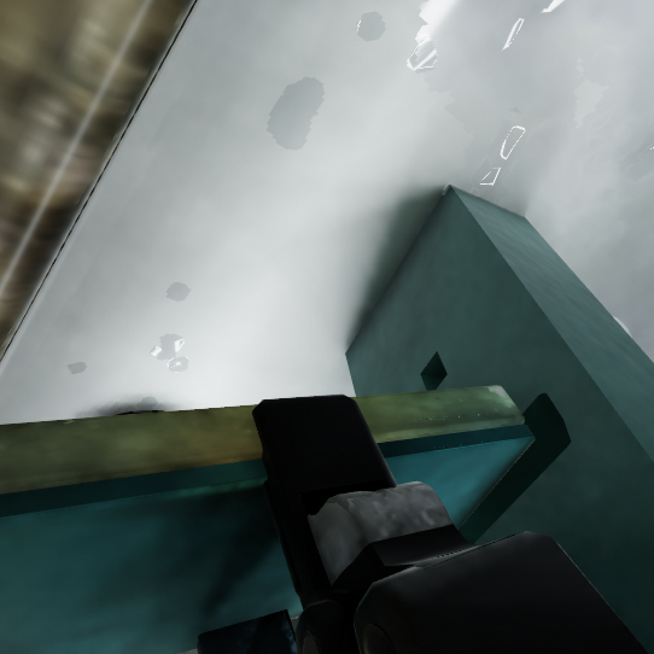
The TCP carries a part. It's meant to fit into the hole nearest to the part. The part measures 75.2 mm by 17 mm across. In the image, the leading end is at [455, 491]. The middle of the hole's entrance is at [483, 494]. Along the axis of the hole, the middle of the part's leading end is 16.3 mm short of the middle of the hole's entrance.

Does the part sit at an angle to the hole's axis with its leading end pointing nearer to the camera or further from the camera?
Further
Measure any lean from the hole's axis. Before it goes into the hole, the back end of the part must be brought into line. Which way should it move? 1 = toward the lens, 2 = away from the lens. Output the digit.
2
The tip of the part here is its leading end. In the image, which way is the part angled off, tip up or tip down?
Tip up
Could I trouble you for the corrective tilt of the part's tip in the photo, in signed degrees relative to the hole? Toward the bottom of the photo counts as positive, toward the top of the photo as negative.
+15°
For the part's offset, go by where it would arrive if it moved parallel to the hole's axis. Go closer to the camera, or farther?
Farther.
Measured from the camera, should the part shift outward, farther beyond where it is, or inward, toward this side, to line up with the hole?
Outward
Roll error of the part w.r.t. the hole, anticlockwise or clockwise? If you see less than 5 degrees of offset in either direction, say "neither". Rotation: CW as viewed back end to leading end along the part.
neither
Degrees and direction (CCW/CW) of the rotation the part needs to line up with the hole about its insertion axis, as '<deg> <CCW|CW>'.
2 CCW
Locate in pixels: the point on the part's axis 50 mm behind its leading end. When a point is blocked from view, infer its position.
[296, 524]
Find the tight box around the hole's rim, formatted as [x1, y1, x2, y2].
[415, 388, 575, 589]
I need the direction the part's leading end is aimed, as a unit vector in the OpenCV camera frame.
[0.84, 0.03, 0.54]
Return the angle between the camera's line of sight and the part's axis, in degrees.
51 degrees
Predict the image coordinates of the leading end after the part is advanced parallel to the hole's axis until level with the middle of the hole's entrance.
[499, 497]
